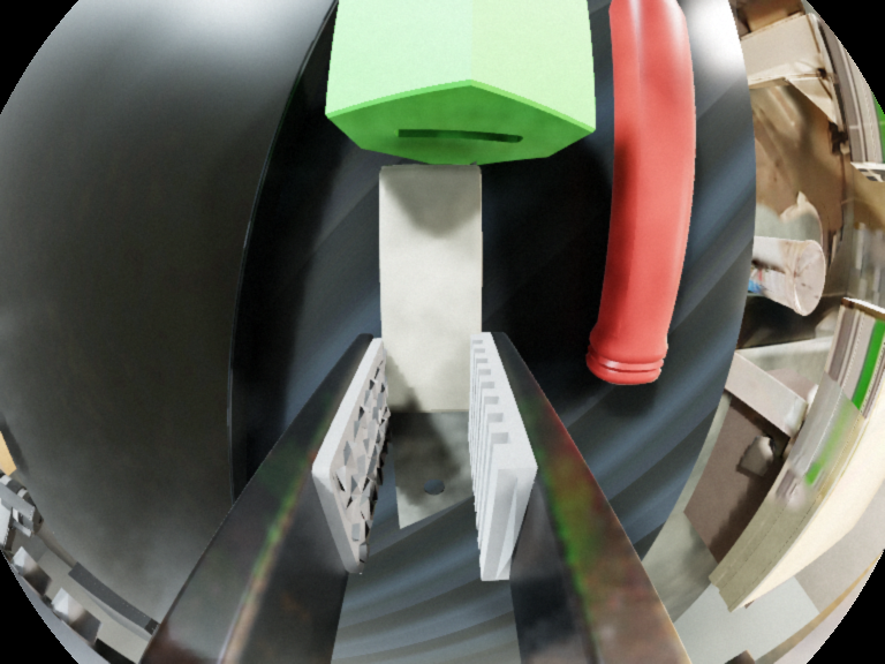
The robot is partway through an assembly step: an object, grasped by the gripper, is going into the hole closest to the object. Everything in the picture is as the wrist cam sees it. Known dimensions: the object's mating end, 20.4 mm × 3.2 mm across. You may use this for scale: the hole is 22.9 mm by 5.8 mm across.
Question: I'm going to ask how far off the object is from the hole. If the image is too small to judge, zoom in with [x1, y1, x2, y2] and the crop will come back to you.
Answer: [240, 40, 760, 560]
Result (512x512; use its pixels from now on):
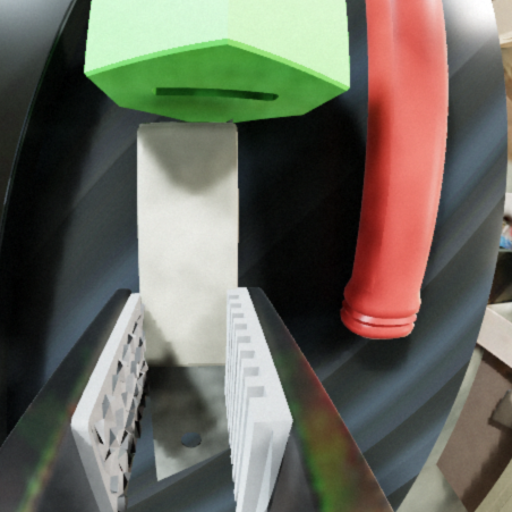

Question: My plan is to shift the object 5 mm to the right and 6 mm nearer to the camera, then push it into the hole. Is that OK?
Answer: Not yet. Swing the object's rear end 7.0 degrees further from the camera, pivoting on its leading end. Then make that move, and guide it straight in.
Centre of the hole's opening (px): [215, 92]
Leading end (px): [189, 117]
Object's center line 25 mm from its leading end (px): [186, 240]
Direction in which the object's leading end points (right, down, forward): [0.02, -0.98, -0.19]
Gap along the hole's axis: 4 mm
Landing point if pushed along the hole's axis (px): [189, 99]
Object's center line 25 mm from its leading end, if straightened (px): [185, 239]
